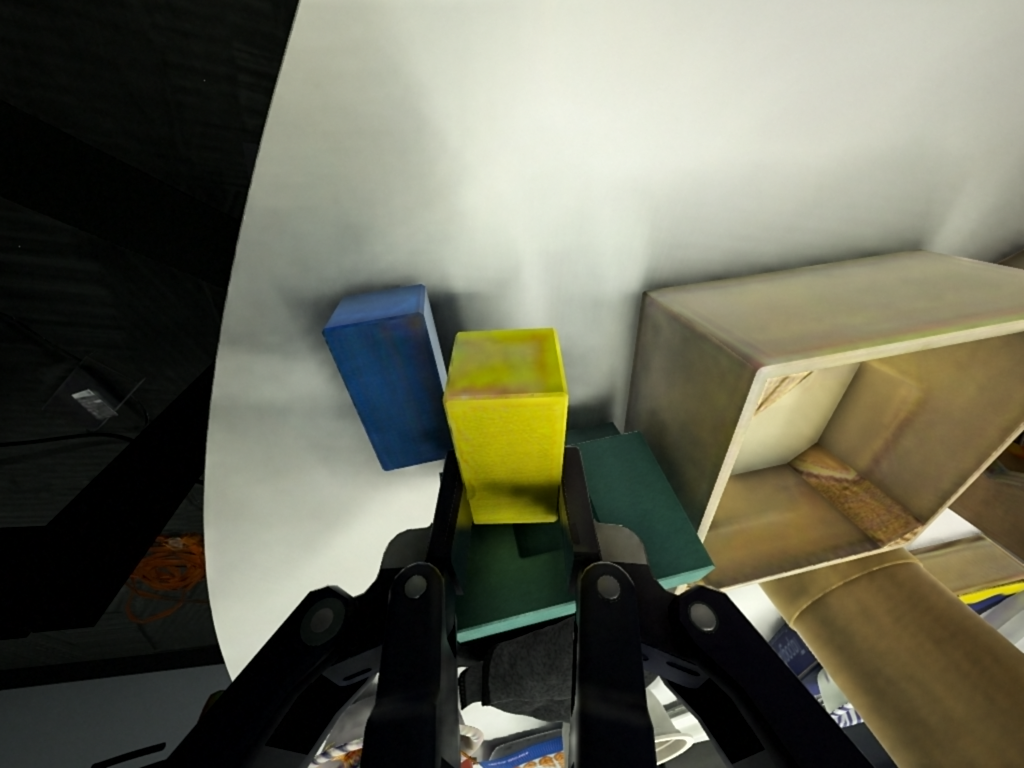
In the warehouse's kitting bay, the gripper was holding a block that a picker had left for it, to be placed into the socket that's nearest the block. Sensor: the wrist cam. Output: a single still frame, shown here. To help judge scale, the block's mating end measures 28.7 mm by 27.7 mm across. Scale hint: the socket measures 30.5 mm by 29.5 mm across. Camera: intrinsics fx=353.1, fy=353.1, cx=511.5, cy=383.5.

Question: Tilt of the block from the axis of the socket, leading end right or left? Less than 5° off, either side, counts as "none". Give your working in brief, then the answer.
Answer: Leading end at (514, 487)
50 mm back along its center line: (506, 386)
If it were straight, that would be at (505, 399)
The difference has a component of 0.1 px left
At about 3.77 px/mm, that's 0.1 / 3.77 = 0.0 mm
Its tail end leans asin(0.0 / 50) = 0° that way
So: none

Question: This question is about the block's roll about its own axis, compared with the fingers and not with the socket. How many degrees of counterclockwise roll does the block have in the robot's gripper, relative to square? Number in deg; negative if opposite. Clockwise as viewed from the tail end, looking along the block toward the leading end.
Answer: 1

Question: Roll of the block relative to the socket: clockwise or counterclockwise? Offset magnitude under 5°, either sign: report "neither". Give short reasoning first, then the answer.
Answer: Across its leading end, its midline runs from (475, 488) to (553, 486)
Matched to the socket, that would run from (475, 495) to (552, 479)
So it's rolled about 11° clockwise
So: clockwise

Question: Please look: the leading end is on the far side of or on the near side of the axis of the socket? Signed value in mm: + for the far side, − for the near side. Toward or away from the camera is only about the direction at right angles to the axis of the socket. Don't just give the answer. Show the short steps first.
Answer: Leading end at (514, 487), socket at (551, 507)
Gap along the axis ≈ 5.9 mm
Pushed straight in, it lands at (515, 494)
Its miss has a component of 12.7 px to the far side
Scale that way ≈ 2.59 px/mm
Offset = 12.7 / 2.59 = 4.9 mm
So: 4.9

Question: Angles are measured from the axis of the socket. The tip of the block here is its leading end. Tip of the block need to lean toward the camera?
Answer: No
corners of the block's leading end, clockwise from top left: (478, 457), (550, 455), (557, 523), (472, 525)
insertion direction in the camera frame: [0.05, 0.67, 0.74]
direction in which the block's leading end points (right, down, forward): [0.05, 0.74, 0.67]
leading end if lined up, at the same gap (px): (551, 500)
